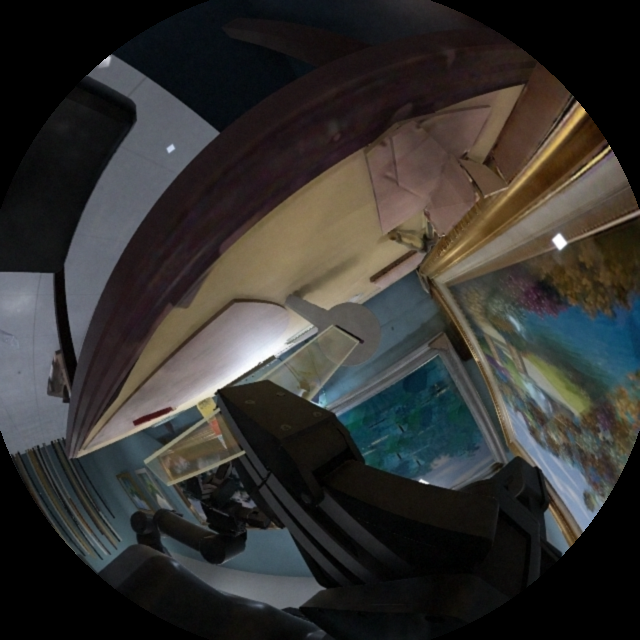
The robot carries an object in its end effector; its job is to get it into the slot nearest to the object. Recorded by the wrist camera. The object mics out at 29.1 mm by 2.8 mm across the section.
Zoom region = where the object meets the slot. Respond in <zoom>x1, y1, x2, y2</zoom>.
<zoom>270, 270, 390, 390</zoom>
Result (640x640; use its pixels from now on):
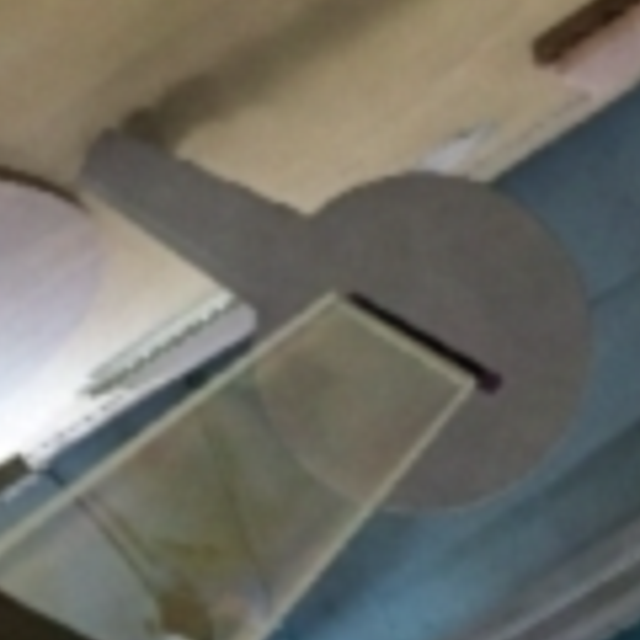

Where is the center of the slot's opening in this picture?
(422, 343)

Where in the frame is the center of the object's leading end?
(404, 339)

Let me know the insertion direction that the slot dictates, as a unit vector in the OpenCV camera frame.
[0.15, 0.03, 0.99]

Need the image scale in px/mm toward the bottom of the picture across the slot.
5.1

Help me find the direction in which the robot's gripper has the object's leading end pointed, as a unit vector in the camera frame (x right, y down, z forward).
[0.37, -0.21, 0.91]

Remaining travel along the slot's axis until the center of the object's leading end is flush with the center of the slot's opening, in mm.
Can't tell exactly from nearly end-on: about 19 to 45 mm. A look from the side would help.

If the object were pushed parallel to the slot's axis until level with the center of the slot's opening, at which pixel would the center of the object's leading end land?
(411, 335)

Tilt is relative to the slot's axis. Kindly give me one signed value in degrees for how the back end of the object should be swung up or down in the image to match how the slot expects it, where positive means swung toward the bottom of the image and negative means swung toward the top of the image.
-14°

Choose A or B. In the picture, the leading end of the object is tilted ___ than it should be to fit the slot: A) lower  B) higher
B

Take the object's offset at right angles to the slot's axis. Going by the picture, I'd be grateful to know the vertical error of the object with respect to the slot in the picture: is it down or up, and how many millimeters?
Up, 1.7 mm

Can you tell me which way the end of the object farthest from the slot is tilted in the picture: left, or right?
Left

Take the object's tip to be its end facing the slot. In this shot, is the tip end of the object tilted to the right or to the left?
It's tilted to the right.

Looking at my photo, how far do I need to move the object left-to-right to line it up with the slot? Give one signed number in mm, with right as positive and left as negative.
+2.2 mm

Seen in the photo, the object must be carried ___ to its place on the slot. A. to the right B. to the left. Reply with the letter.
A
